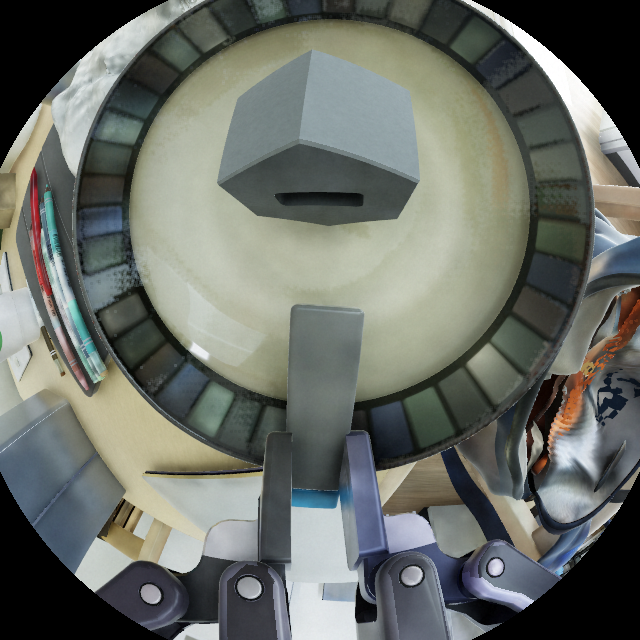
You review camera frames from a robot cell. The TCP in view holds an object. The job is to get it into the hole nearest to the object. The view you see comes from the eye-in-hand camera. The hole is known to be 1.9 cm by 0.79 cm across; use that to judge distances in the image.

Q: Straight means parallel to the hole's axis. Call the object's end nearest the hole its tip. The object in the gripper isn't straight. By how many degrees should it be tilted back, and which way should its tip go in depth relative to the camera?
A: 3°, tip away from the camera
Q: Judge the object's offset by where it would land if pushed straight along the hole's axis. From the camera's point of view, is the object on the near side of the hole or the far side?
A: The far side.
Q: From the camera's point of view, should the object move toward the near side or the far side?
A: Toward the near side.
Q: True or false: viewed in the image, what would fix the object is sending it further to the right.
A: False
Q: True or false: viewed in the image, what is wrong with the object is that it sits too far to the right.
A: True
